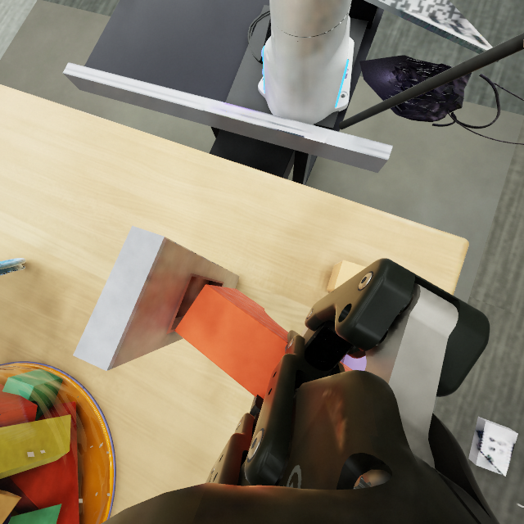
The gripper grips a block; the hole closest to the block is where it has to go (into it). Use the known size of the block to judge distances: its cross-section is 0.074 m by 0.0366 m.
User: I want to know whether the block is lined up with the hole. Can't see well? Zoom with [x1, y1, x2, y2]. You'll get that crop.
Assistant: [140, 230, 330, 420]
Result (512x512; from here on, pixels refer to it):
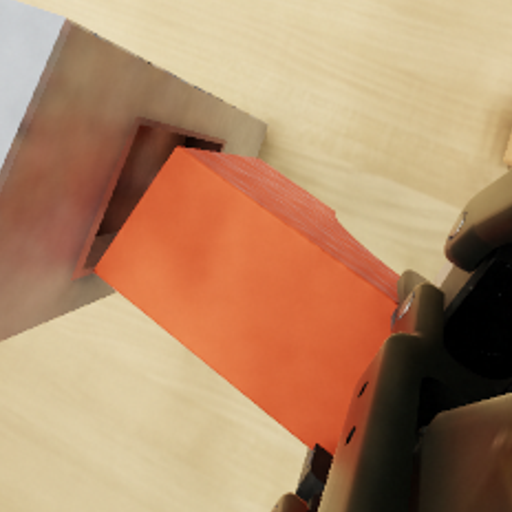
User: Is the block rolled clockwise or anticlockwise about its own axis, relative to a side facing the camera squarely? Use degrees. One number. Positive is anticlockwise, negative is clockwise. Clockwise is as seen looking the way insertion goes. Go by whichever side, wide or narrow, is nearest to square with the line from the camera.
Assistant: 14
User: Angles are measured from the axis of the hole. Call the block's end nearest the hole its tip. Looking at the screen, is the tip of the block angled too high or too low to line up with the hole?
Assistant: Too high
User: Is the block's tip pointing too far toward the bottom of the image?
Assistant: No
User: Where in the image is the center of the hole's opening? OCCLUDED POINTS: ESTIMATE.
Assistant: (168, 193)
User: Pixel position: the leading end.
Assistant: (193, 202)
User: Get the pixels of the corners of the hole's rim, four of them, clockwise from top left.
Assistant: (139, 124), (223, 144), (187, 238), (81, 270)
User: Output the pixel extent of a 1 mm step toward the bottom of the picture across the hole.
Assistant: 3.3
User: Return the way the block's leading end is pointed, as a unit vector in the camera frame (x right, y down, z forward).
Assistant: [-0.82, -0.53, 0.21]
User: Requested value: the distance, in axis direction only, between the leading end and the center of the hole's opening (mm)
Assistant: 8.8 mm
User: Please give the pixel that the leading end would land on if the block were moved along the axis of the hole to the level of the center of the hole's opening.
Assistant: (168, 192)
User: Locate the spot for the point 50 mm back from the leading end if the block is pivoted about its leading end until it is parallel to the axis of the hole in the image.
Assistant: (346, 259)
